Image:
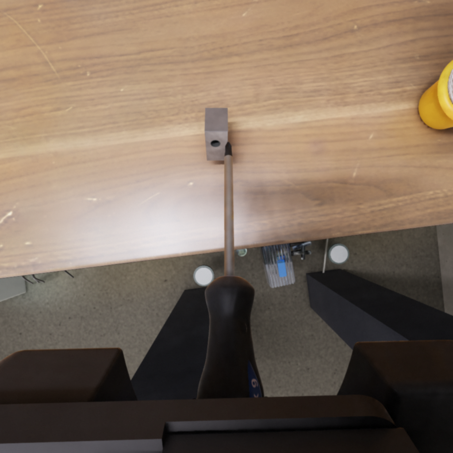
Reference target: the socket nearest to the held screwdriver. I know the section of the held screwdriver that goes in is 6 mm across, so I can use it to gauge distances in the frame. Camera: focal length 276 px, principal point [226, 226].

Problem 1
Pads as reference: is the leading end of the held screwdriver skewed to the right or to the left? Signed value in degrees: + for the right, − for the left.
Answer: +1
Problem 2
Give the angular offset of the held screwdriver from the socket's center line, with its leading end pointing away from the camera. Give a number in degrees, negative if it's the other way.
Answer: -1
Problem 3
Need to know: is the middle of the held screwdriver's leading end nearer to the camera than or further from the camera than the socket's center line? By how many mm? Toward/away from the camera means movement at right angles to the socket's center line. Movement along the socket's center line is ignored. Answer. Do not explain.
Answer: Nearer, 3.7 mm
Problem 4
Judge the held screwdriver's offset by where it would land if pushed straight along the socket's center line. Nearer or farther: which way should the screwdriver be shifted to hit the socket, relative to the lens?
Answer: Farther
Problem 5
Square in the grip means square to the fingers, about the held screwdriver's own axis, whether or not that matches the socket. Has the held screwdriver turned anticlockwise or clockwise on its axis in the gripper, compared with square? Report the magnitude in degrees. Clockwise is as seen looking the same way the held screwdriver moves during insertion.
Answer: Hard to tell from this view: somewhere between 19 degrees clockwise and 23 degrees anticlockwise. I'd look again from closer, or from another side.
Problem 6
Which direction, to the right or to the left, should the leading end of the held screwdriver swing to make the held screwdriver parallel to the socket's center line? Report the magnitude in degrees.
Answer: Left, 1 degree
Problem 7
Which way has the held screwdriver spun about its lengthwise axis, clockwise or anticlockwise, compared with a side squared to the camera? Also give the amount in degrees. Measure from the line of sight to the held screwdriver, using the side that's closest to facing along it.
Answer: Hard to tell from this view: probably between 14 degrees clockwise and 27 degrees anticlockwise. I'd look again from closer, or from another side.
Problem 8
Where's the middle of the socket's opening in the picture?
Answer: [215, 143]
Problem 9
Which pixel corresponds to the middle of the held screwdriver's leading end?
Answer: [228, 142]
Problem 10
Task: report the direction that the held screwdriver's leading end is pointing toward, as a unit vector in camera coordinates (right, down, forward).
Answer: [0.00, -0.91, 0.41]
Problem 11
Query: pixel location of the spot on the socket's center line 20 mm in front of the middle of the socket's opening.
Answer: [215, 164]
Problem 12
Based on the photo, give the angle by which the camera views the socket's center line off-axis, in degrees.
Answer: 47 degrees
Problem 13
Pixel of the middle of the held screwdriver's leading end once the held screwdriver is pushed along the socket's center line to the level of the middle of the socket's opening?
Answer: [228, 140]
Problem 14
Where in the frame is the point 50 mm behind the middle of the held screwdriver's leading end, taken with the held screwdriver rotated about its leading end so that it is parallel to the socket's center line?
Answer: [229, 200]
